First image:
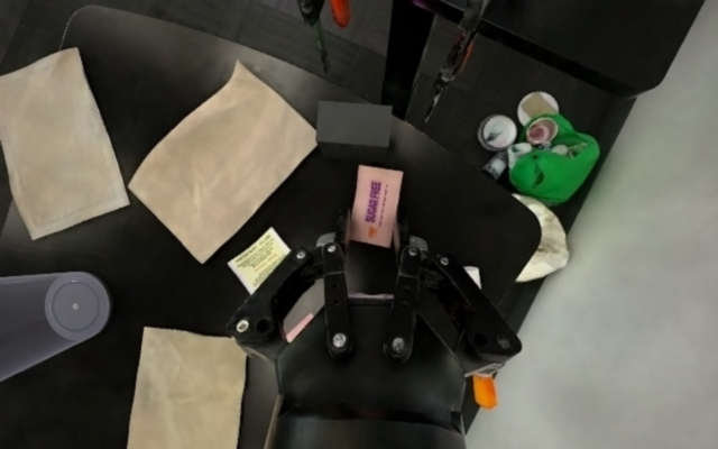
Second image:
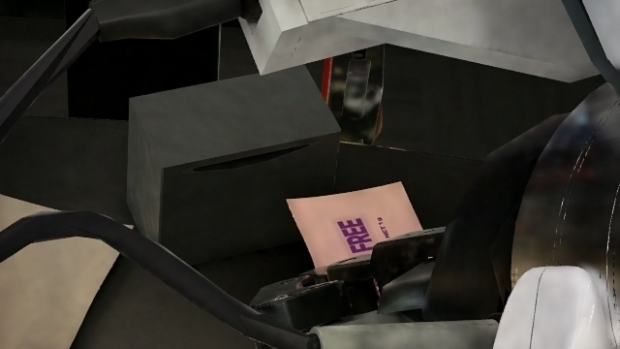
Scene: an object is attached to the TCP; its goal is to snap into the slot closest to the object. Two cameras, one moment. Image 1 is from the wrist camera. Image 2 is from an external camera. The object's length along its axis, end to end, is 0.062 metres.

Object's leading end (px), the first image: (381, 168)
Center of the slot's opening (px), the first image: (351, 146)
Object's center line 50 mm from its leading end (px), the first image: (371, 230)
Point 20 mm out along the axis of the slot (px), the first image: (349, 171)
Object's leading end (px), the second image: (343, 191)
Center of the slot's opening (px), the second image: (251, 160)
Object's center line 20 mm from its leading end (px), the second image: (364, 240)
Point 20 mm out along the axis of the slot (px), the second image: (275, 207)
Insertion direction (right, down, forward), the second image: [-0.36, -0.67, 0.65]
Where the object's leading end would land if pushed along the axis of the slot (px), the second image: (326, 160)
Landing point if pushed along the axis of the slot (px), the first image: (382, 151)
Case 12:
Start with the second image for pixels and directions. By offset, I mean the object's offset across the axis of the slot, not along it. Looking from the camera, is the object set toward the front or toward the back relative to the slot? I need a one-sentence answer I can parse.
It is set toward the back.
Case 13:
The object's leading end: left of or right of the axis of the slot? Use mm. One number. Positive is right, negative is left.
20
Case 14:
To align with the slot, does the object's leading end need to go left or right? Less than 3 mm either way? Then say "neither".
Left
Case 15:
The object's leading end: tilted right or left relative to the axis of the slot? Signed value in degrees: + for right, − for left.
4.2
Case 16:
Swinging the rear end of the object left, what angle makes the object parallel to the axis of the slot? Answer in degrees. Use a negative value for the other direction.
-4.2
